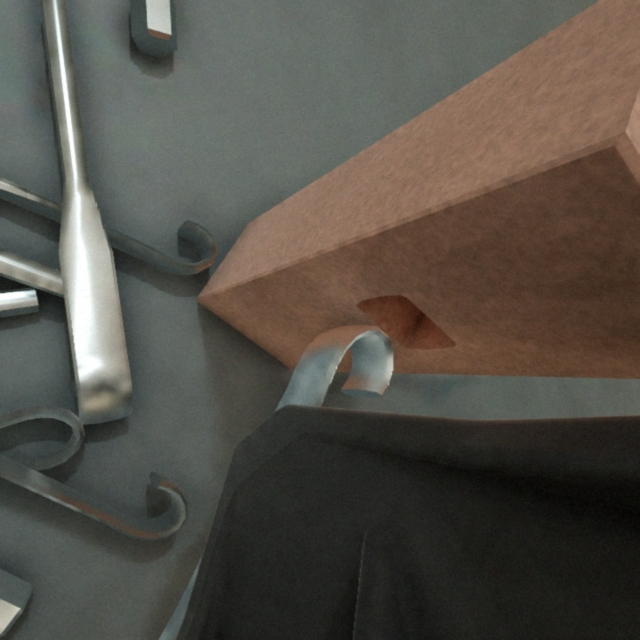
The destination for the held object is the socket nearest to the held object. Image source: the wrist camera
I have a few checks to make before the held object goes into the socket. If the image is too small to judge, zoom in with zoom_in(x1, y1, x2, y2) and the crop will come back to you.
zoom_in(260, 200, 560, 500)
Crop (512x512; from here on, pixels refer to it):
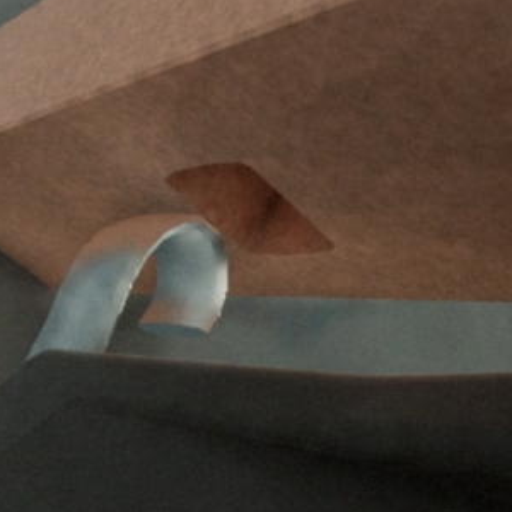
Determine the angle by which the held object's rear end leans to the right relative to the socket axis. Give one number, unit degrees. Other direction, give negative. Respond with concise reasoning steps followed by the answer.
Leading end at (180, 223)
10 mm back along its center line: (139, 307)
If it were straight, that would be at (137, 307)
The difference has a component of 1.7 px to the right
At about 10.22 px/mm, that's 1.7 / 10.22 = 0.2 mm
Its rear end leans asin(0.2 / 10) = 1° that way, so its leading end points to the left
Answer: 1
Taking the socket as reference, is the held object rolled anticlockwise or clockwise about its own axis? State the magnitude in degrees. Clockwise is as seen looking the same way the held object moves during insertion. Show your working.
Across its leading end, its midline runs from (156, 202) to (202, 243)
Matched to the socket, that would run from (155, 203) to (204, 243)
So it's rolled about 3° clockwise
Answer: 3 deg clockwise
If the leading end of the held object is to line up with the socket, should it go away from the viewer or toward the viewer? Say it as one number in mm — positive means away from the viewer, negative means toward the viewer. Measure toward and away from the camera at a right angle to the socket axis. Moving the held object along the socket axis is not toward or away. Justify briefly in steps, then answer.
Leading end at (180, 223), socket at (247, 212)
Gap along the axis ≈ 2.1 mm
Pushed straight in, it lands at (188, 207)
Its miss has a component of 20.8 px away from the viewer
Scale that way ≈ 4.2 px/mm
Offset = 20.8 / 4.2 = 5.0 mm
Answer: -5.0
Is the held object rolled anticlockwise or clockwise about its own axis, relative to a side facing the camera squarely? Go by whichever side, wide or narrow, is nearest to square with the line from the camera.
clockwise
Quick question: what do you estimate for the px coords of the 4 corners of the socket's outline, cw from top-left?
(156, 174), (241, 158), (342, 252), (251, 255)
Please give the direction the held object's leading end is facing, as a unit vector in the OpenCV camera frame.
[0.44, -0.81, 0.39]
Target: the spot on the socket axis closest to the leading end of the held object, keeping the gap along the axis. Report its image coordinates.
(238, 230)
